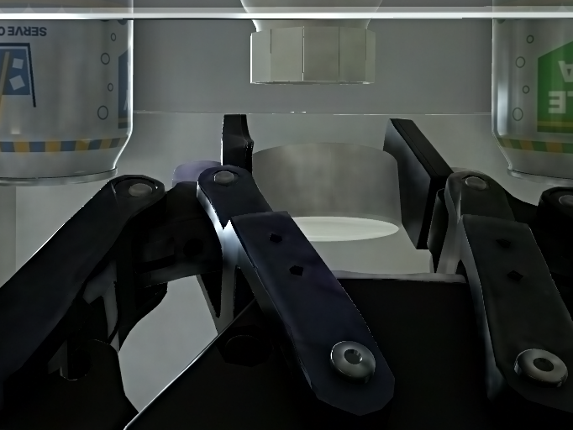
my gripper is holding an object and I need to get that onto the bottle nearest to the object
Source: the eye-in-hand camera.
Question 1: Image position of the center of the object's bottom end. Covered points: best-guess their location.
(317, 165)
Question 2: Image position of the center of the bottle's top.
(310, 83)
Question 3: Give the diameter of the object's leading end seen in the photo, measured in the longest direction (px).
156
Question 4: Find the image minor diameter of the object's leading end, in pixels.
42
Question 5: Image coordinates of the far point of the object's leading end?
(318, 183)
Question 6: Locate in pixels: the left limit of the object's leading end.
(241, 166)
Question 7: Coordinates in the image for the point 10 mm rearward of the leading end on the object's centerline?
(318, 199)
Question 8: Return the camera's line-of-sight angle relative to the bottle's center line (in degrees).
89
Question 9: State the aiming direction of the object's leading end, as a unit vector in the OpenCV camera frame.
[0.03, -0.93, 0.37]
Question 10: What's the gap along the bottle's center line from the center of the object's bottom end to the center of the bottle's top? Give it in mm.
24 mm
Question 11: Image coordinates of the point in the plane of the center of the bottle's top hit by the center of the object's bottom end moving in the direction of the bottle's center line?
(318, 82)
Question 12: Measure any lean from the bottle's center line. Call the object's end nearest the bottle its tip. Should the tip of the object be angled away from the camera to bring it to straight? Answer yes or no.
no
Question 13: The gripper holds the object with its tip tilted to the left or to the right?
The tip is tilted to the left.
